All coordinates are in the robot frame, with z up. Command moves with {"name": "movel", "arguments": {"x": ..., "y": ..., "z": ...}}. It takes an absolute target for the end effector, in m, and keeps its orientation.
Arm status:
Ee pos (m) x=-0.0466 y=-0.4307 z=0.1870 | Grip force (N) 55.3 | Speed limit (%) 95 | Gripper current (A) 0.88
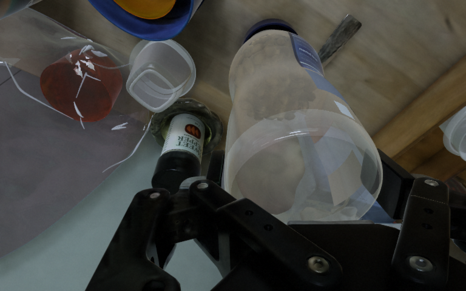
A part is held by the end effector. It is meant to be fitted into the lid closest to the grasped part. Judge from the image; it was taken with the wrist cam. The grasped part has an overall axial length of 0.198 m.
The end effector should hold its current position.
{"name": "movel", "arguments": {"x": -0.0466, "y": -0.4307, "z": 0.1870}}
